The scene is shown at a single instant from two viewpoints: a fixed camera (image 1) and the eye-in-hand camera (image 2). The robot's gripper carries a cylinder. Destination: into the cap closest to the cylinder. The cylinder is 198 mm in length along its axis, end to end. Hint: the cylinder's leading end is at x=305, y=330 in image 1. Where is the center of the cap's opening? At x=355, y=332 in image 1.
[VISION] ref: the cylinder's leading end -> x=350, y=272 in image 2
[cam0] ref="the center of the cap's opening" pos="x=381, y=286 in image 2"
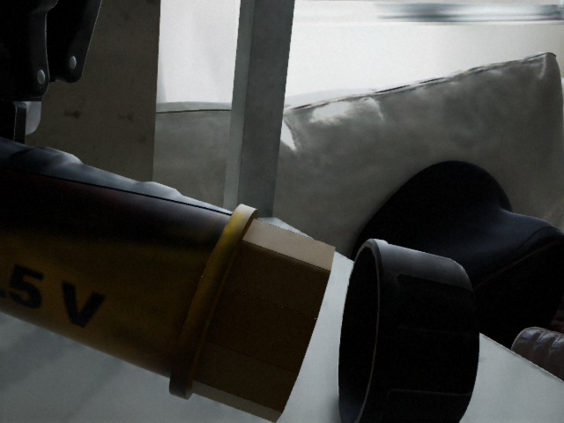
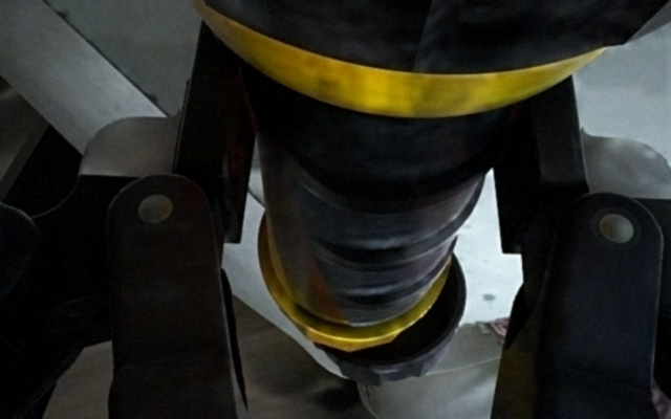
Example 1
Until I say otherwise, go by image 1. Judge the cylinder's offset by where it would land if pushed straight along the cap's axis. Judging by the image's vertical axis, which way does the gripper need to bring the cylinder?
Up
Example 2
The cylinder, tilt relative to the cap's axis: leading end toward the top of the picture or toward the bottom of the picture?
down
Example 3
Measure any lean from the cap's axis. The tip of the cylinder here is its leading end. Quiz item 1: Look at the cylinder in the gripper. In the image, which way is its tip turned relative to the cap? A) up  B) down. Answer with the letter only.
B
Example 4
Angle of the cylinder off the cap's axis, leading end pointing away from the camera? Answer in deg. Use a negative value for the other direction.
-1
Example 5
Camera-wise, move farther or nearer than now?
Farther
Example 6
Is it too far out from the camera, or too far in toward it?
Too far in toward the camera, 9.1 mm.
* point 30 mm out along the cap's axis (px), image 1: x=247, y=317
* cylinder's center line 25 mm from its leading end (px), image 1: x=213, y=297
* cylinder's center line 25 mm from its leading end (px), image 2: x=354, y=243
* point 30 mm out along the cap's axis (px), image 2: x=379, y=238
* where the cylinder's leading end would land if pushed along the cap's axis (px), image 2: x=352, y=294
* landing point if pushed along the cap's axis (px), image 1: x=362, y=338
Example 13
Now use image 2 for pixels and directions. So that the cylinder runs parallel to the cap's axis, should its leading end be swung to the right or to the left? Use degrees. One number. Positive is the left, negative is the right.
-5
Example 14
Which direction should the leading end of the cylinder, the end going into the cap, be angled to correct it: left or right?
right
